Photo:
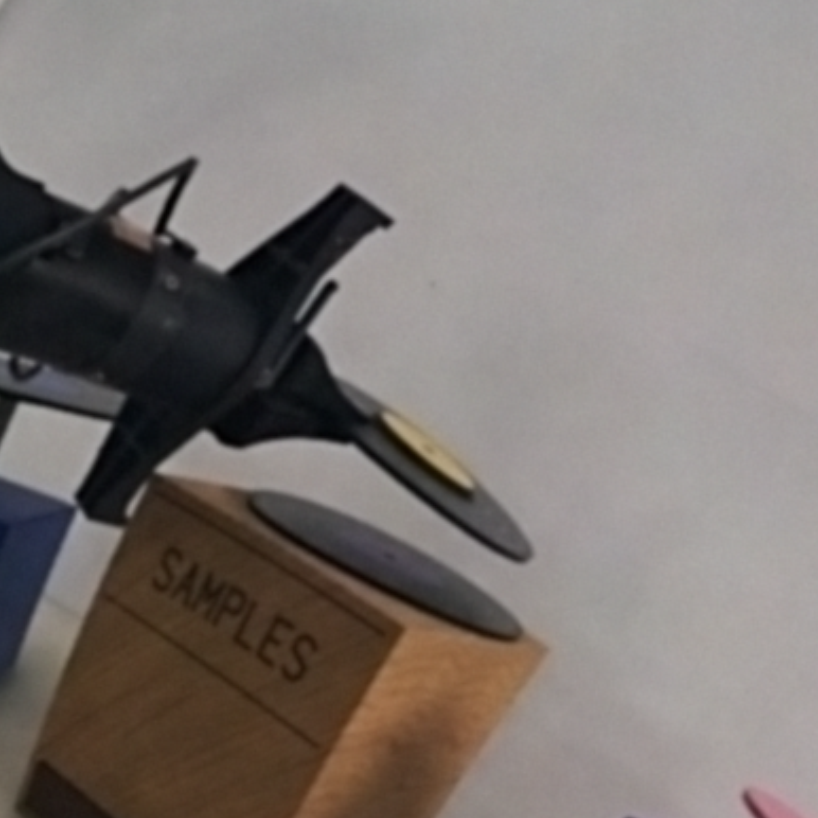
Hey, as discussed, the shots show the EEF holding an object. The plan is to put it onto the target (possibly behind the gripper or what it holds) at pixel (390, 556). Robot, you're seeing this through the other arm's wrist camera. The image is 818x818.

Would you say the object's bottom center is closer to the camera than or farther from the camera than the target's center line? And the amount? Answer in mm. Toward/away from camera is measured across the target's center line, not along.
Hard to tell from this view: probably between 7 mm farther and 36 mm farther. I'd look again from closer, or from another side.

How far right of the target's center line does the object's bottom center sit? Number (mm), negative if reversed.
-15

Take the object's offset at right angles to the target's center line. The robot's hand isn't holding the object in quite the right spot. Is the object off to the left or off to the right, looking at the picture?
It's off to the left.

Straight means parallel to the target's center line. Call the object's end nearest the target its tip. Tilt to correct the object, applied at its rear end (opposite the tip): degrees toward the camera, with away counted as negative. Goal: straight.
-5°

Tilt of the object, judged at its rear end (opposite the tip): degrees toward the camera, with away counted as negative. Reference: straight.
5°

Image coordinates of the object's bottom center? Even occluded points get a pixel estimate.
(415, 462)

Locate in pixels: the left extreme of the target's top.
(251, 490)

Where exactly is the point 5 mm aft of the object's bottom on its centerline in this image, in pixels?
(423, 455)

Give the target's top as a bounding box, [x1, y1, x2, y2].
[249, 489, 523, 636]

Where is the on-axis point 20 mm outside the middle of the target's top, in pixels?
(412, 522)

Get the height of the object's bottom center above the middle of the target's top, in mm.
46 mm

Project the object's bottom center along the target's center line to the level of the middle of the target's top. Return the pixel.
(366, 539)

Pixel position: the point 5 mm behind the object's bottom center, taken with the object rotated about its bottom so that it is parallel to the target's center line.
(421, 454)

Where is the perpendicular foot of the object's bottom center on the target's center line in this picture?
(441, 478)
